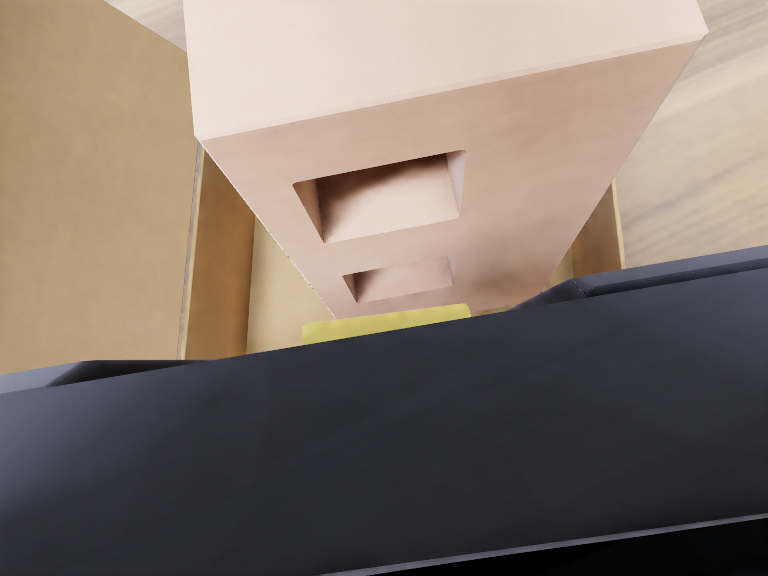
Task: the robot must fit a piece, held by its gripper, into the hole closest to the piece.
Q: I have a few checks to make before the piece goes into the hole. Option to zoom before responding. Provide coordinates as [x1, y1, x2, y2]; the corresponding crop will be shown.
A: [150, 0, 560, 410]
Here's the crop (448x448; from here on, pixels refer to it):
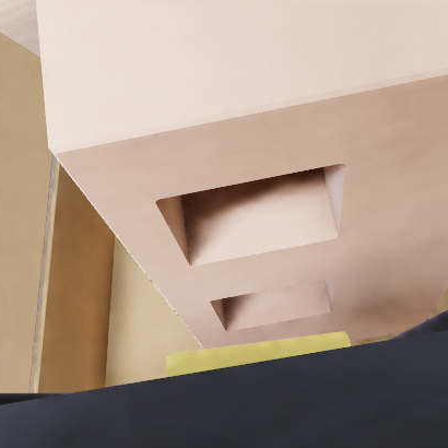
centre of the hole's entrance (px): (257, 221)
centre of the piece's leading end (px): (256, 368)
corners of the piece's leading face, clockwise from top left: (164, 352), (348, 328), (327, 379), (182, 399)
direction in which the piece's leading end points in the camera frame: [-0.14, -0.92, 0.37]
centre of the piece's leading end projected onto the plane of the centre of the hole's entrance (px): (231, 225)
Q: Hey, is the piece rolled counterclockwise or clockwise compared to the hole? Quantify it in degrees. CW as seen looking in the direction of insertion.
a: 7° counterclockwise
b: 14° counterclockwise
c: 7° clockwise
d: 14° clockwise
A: c
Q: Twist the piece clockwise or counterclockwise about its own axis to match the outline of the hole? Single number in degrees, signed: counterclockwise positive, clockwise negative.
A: 7
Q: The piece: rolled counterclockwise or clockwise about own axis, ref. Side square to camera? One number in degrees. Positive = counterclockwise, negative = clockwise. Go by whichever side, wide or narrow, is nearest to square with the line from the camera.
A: -3
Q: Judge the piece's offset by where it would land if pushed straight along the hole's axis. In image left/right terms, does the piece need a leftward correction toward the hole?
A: No
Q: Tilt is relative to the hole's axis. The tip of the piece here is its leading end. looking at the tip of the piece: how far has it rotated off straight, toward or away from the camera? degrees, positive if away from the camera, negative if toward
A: +5°
